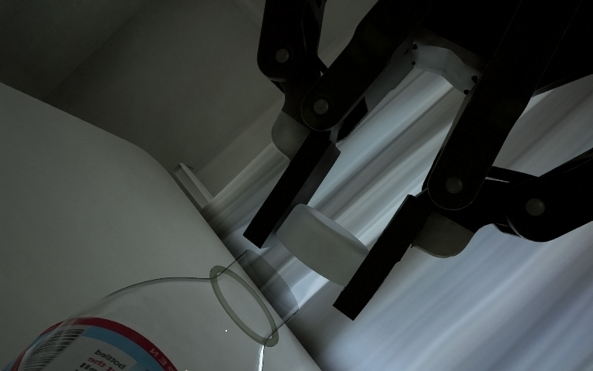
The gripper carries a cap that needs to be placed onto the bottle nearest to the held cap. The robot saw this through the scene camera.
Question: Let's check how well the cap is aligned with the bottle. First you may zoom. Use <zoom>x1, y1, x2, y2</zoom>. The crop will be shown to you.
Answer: <zoom>200, 210, 360, 370</zoom>
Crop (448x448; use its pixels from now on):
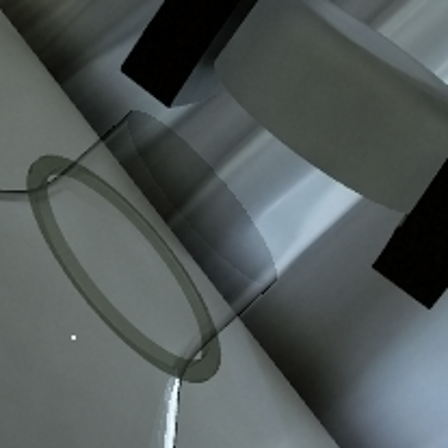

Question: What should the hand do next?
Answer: Tilt the cap's tail end 13° toward the bottom of the picture and 5° to the far side, pivoting on its leading end. Shift the cap 3.2 mm toward the top of the picture and 10.5 mm to the near side. Then slide it straight on.
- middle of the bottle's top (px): [202, 194]
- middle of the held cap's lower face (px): [318, 132]
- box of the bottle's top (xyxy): [127, 109, 276, 284]
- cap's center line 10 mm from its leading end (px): [369, 58]
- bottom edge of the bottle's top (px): [276, 282]
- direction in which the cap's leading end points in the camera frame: [-0.56, 0.82, 0.08]
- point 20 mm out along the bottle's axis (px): [349, 62]
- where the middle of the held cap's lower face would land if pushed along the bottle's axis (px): [239, 202]
